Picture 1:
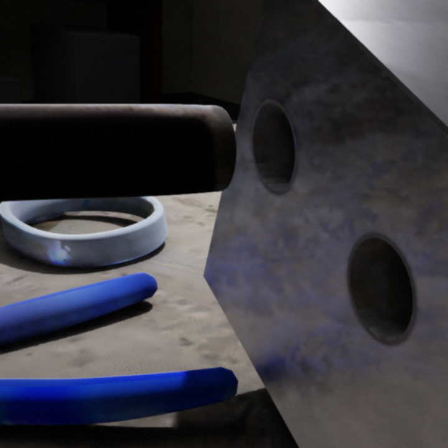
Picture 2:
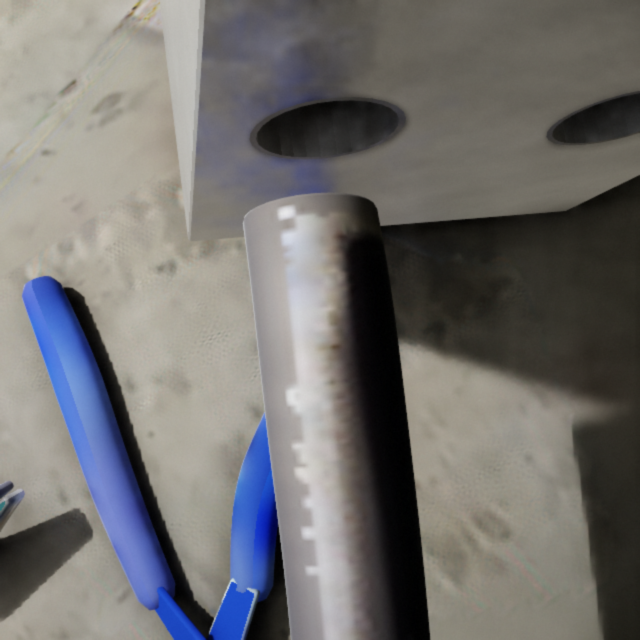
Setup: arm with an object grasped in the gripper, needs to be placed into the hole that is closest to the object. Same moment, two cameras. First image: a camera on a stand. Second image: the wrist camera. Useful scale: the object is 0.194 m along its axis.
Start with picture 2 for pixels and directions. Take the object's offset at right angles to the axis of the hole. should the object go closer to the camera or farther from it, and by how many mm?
closer to the camera, 1.5 mm
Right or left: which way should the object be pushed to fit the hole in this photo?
It should be pushed to the right.
